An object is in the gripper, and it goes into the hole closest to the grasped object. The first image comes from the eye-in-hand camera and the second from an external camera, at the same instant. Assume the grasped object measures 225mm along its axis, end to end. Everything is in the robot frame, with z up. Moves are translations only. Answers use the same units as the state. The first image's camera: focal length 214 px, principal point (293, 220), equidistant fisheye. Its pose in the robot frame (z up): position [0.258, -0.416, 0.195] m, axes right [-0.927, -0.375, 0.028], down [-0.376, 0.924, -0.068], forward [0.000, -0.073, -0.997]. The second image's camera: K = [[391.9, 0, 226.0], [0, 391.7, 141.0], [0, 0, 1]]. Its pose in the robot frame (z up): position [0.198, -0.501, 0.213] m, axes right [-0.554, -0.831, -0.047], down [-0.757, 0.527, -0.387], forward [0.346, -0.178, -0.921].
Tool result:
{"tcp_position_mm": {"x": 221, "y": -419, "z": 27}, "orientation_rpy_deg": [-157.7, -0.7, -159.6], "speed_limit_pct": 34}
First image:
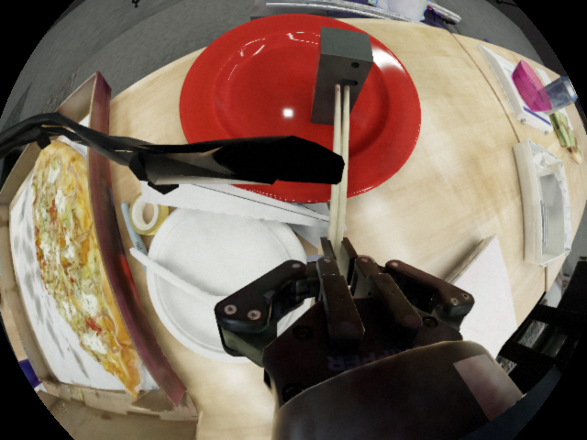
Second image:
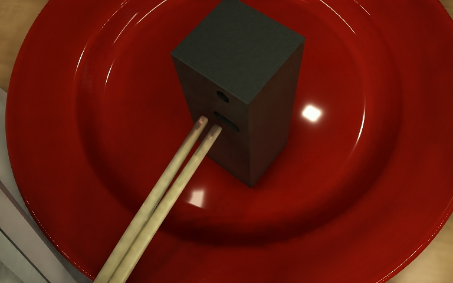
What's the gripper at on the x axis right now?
221 mm
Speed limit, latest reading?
34%
